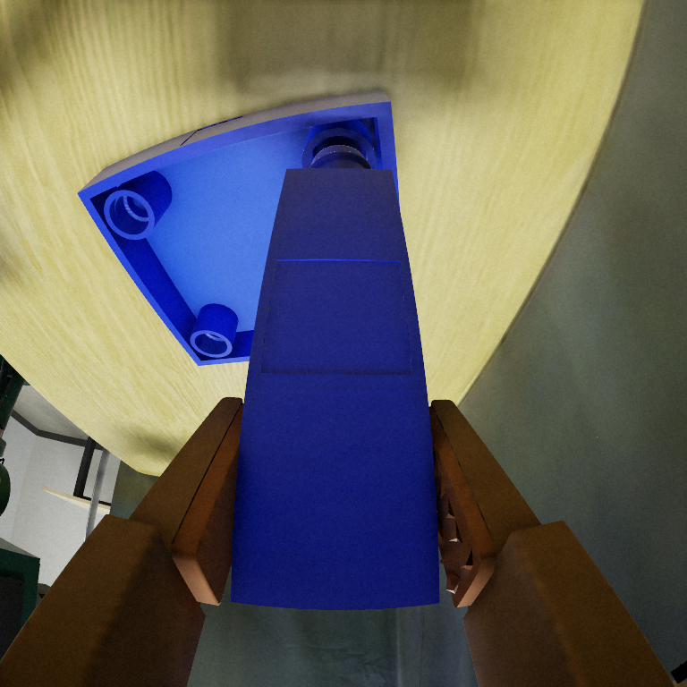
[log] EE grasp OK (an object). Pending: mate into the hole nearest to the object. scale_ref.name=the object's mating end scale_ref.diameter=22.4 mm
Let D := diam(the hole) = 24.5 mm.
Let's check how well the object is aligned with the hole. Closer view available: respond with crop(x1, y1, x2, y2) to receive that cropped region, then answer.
crop(170, 70, 470, 370)
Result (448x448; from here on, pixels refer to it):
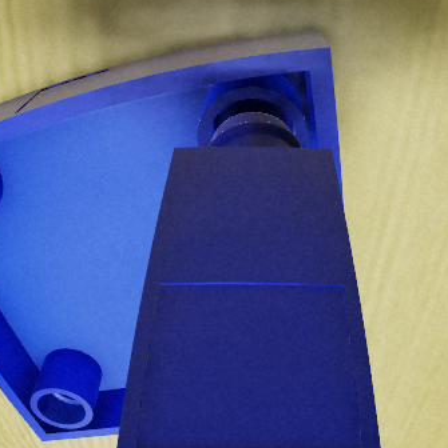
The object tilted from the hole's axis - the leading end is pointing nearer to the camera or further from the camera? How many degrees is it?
nearer, 8 degrees
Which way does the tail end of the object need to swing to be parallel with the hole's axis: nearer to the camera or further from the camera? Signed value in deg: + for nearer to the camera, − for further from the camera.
8
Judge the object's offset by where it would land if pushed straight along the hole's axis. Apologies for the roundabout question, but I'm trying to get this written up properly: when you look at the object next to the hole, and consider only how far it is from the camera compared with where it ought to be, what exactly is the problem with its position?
It's too close to the camera
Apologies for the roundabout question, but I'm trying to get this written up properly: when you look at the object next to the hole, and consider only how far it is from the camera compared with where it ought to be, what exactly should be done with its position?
Move it farther from the camera
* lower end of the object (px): (252, 146)
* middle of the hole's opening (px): (252, 137)
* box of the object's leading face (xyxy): [210, 110, 295, 179]
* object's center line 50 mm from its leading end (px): (250, 295)
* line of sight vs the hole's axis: 22 degrees
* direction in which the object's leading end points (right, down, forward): [0.00, -0.87, 0.50]
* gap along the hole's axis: 23.7 mm
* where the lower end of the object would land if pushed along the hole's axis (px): (253, 115)
